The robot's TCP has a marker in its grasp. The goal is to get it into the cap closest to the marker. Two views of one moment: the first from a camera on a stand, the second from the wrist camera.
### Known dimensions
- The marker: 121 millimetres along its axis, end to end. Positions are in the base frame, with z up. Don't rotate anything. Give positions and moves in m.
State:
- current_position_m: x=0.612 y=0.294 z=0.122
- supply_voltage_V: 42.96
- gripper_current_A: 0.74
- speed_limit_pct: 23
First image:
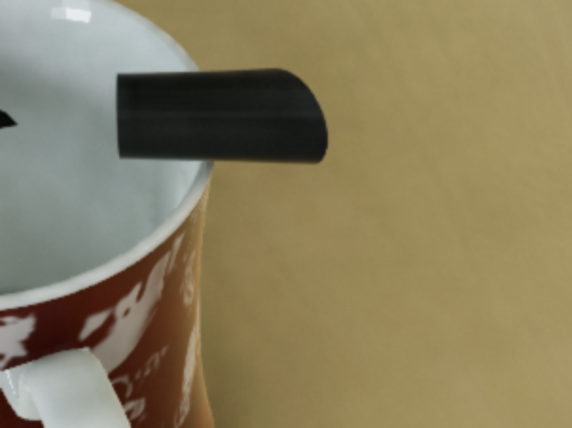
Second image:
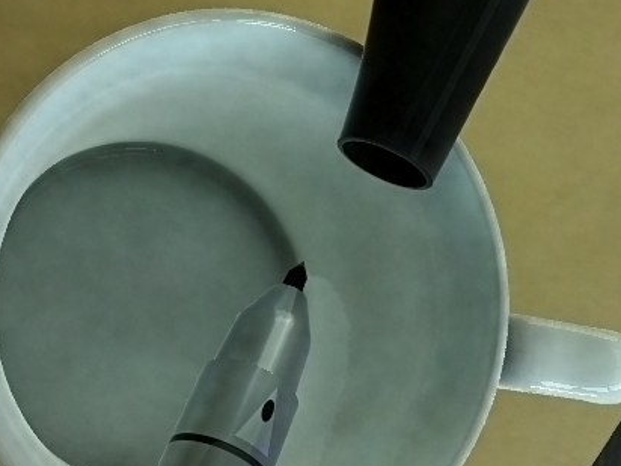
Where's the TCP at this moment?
x=0.612 y=0.294 z=0.122

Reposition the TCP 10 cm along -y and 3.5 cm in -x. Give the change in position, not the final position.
x=-0.035 y=-0.100 z=0.000
